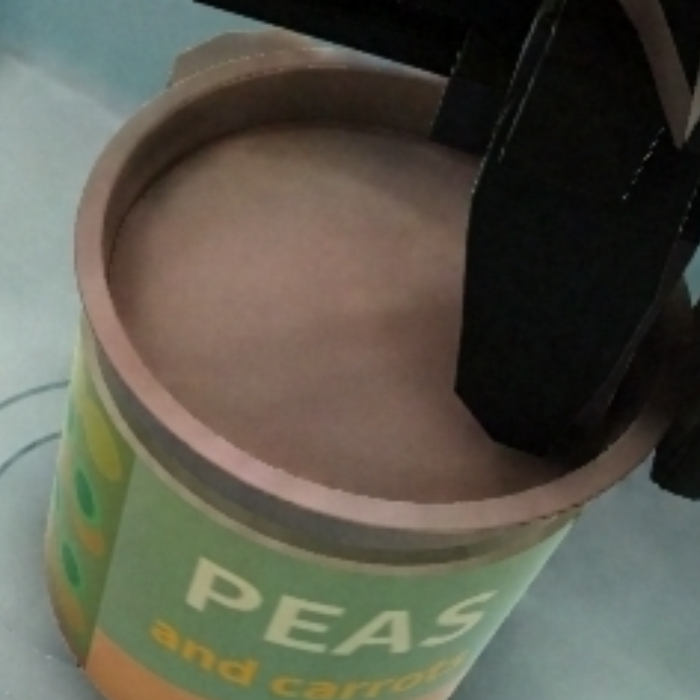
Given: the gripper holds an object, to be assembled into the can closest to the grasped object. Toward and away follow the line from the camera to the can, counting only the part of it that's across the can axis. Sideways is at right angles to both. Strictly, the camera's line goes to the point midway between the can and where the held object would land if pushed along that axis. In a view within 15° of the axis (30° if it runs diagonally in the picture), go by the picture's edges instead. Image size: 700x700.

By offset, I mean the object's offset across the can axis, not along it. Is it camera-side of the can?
Yes.
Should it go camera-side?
No.
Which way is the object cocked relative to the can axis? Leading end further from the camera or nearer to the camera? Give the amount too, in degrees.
further, 3°
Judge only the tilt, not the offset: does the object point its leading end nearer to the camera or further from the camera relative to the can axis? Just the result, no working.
further
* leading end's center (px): (357, 316)
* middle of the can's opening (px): (349, 337)
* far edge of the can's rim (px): (414, 176)
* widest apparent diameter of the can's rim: 533 px
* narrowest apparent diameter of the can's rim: 387 px
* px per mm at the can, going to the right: 8.8
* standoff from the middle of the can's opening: 4.8 mm
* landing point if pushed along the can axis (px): (347, 341)
